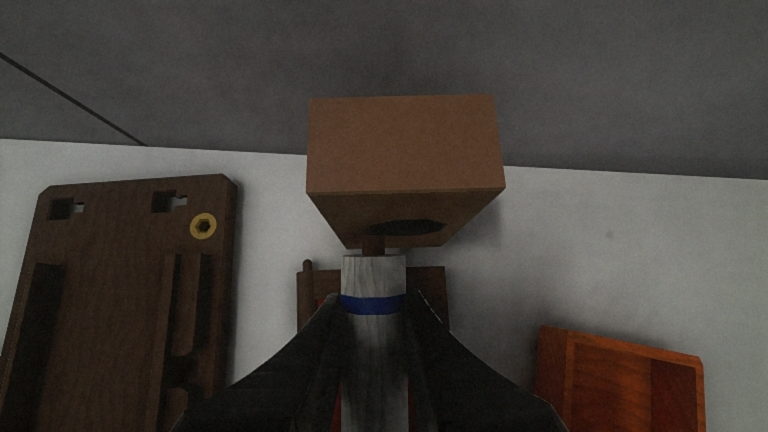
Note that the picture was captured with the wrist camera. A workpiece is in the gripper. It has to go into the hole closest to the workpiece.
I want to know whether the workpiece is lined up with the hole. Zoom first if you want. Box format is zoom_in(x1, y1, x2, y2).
zoom_in(230, 102, 560, 432)
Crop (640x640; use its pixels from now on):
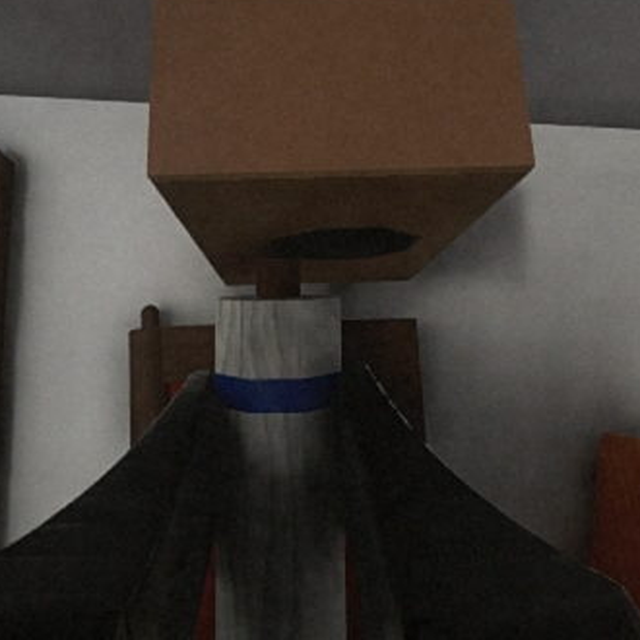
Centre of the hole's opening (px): [344, 245]
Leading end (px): [277, 256]
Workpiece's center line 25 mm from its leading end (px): [279, 383]
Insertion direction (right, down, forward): [-0.03, -0.97, 0.26]
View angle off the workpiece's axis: 89°
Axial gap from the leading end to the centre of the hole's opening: 1.5 mm
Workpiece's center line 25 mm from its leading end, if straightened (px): [280, 385]
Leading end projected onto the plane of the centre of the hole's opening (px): [277, 249]
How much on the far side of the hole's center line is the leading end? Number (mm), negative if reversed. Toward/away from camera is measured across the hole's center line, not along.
1.8
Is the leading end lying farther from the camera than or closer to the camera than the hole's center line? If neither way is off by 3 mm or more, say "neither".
neither
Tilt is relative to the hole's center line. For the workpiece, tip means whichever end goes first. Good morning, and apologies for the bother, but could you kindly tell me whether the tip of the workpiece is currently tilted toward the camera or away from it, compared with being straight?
Toward
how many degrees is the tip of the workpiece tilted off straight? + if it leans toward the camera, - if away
+10°
